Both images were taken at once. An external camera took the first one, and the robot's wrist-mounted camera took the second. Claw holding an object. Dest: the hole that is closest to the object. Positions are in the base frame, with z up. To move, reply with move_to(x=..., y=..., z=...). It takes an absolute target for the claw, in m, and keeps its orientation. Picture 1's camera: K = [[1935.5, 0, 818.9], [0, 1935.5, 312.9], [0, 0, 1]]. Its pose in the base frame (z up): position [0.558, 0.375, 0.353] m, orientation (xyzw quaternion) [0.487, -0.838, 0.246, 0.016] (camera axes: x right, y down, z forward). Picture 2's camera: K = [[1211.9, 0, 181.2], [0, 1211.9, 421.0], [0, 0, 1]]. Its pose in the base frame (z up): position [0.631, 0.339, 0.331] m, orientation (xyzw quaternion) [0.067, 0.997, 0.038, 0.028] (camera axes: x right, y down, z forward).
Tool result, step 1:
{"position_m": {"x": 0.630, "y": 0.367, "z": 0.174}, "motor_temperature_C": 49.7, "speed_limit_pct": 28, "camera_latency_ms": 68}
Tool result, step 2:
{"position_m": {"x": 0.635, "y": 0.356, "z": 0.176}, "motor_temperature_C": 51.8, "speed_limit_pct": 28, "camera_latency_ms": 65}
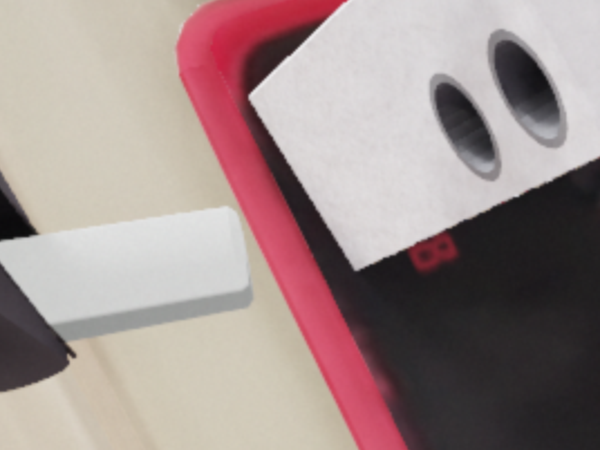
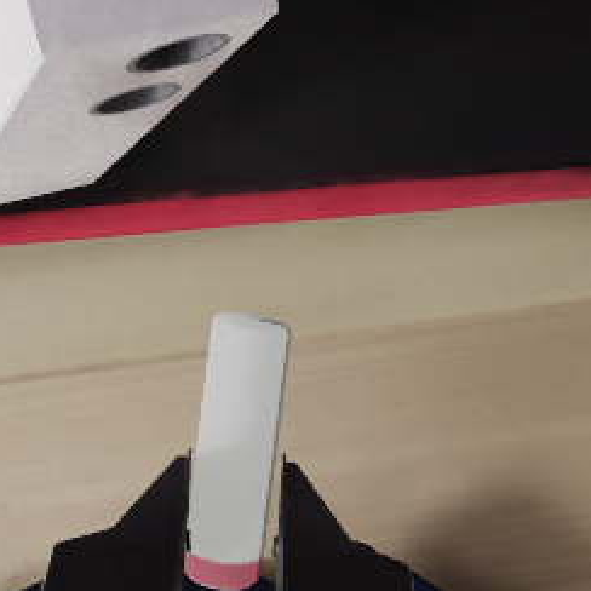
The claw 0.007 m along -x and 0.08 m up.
move_to(x=0.628, y=0.356, z=0.256)

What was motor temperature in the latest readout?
51.8 C
